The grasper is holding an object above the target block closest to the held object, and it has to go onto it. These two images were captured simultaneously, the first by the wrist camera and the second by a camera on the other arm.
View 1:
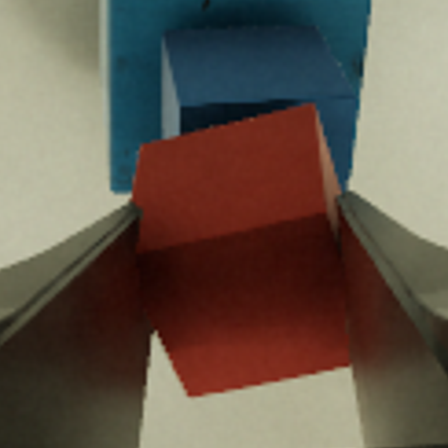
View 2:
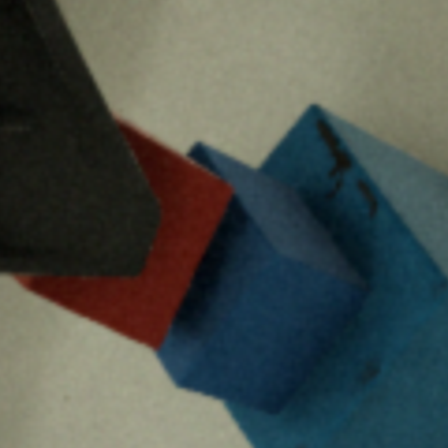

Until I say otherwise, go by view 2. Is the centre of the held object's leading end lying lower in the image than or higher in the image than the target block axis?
Higher

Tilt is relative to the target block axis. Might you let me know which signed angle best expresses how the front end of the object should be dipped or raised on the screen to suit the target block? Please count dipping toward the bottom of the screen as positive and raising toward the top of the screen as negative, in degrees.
-4°

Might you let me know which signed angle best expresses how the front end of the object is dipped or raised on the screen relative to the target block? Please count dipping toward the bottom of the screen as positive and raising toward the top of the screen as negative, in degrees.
+4°

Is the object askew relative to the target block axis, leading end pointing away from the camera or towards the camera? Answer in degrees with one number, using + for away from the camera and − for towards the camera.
-9

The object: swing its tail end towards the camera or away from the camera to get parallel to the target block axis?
Towards

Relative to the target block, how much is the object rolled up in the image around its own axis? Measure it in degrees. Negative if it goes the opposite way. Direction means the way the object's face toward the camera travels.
18

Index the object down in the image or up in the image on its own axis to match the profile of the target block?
Down

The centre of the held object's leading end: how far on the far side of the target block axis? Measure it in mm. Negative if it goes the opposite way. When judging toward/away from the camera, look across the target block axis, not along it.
3.1

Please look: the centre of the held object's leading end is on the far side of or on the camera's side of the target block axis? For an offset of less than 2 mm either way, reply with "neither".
Far side
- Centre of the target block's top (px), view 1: x=266, y=177
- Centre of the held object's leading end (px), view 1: x=251, y=196
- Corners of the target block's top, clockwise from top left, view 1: x=178, y=104, x=359, y=94, x=344, y=240, x=178, y=253
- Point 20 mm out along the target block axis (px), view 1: x=291, y=249
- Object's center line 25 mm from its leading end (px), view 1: x=251, y=297
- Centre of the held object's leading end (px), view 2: x=155, y=240
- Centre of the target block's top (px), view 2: x=183, y=261
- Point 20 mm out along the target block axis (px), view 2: x=106, y=228
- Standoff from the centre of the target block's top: 5.0 mm
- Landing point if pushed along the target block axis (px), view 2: x=174, y=248
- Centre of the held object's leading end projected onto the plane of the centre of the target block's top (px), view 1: x=246, y=179
